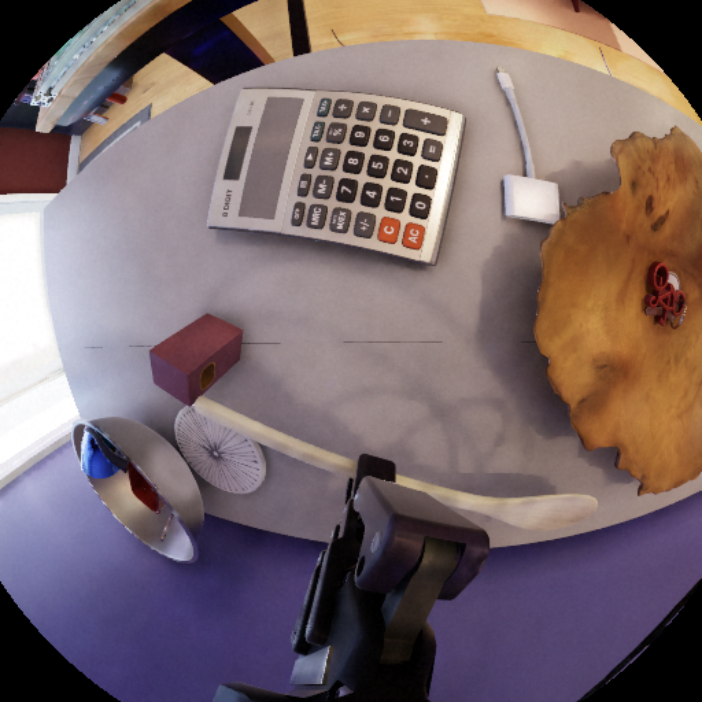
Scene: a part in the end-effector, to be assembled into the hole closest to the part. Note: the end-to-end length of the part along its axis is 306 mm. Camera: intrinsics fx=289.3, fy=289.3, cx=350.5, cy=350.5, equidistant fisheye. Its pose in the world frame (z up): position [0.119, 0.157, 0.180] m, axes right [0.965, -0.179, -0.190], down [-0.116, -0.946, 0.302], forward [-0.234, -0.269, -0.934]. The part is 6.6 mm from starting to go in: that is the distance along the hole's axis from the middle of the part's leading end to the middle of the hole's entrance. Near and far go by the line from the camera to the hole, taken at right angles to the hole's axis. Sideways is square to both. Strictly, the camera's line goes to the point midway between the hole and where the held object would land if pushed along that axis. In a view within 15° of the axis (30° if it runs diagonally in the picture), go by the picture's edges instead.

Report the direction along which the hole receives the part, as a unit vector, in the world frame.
[-0.85, 0.53, 0.00]
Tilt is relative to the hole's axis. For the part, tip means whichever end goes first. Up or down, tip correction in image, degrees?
Up 5°
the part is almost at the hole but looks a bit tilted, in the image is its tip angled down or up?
its tip is angled down.
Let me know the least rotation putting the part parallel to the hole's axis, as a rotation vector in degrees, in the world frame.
[-2, -4, -3]
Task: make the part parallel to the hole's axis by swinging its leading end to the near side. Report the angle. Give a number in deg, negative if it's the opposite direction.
-1
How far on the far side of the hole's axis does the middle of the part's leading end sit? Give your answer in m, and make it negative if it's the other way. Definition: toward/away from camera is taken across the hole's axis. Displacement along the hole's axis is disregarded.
-0.008
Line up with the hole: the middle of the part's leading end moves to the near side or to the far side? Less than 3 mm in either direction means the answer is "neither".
Far side
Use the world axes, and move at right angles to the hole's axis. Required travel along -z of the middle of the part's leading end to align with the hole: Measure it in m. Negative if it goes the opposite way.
0.018
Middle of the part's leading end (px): [197, 403]
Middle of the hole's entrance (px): [207, 376]
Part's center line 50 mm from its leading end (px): [271, 435]
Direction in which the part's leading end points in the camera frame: [-0.94, -0.33, 0.01]
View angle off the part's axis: 65°
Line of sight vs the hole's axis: 63°
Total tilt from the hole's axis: 5°
